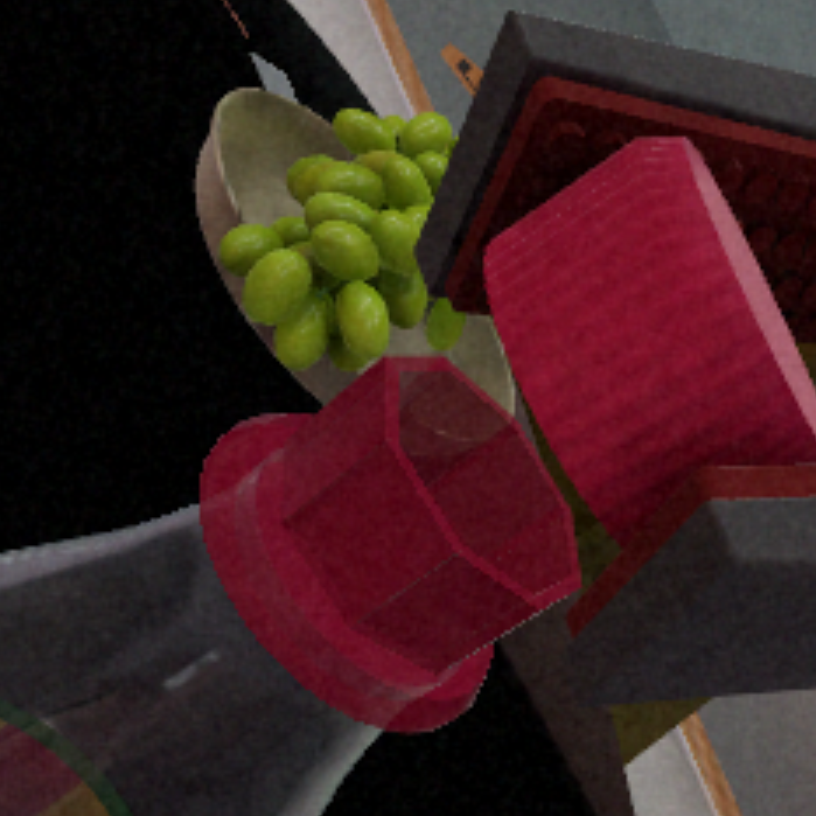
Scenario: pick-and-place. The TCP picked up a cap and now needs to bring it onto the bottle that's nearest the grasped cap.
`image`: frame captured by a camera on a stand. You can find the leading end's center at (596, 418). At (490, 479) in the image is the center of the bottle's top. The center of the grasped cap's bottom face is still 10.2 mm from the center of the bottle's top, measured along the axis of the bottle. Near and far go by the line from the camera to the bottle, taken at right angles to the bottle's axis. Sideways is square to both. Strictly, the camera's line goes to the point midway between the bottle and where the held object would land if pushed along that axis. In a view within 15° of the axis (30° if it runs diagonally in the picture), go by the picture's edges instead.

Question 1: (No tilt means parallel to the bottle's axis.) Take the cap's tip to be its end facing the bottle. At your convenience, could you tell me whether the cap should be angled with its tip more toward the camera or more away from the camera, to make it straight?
Away
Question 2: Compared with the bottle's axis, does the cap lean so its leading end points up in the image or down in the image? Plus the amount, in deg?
up, 4.3°
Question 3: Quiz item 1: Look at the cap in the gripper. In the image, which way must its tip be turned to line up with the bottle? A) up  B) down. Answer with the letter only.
B
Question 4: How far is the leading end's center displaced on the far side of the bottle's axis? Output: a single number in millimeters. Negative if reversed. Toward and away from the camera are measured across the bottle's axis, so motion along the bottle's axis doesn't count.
2.2
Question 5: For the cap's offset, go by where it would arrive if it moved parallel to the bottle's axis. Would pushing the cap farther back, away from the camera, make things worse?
Yes
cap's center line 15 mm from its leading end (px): (758, 321)
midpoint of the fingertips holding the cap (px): (579, 383)
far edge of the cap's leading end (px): (627, 393)
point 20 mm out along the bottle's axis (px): (681, 341)
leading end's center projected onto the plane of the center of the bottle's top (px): (506, 483)
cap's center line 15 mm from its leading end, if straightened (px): (749, 309)
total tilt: 6.5°
